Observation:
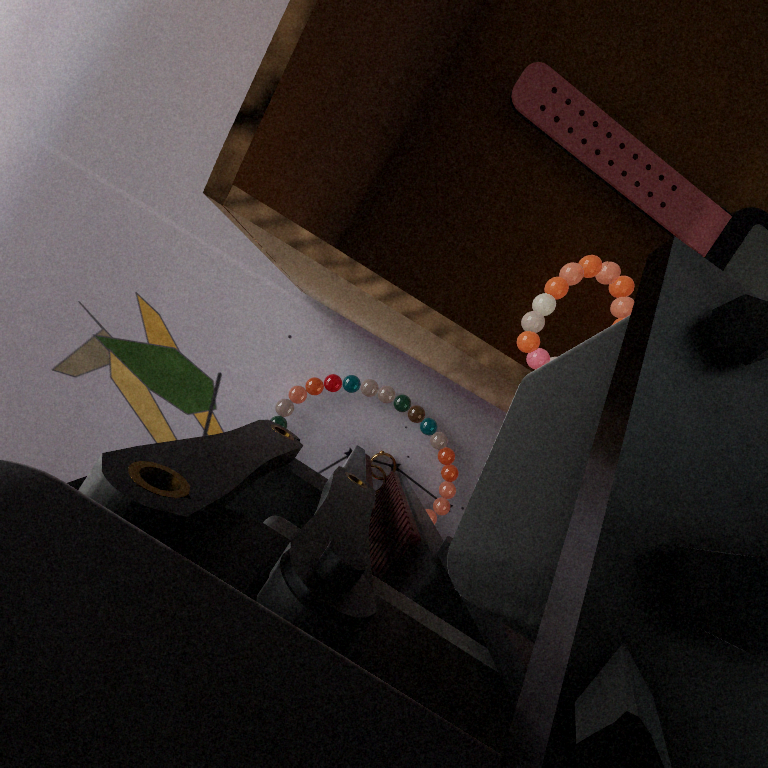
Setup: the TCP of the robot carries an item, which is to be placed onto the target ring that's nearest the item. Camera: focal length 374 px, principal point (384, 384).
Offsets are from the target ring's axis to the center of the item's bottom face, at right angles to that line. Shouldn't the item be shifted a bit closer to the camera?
Yes

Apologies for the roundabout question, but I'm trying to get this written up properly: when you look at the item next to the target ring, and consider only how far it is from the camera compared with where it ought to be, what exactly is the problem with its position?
It's too far from the camera

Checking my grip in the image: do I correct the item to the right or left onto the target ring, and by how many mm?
Right, 5 mm
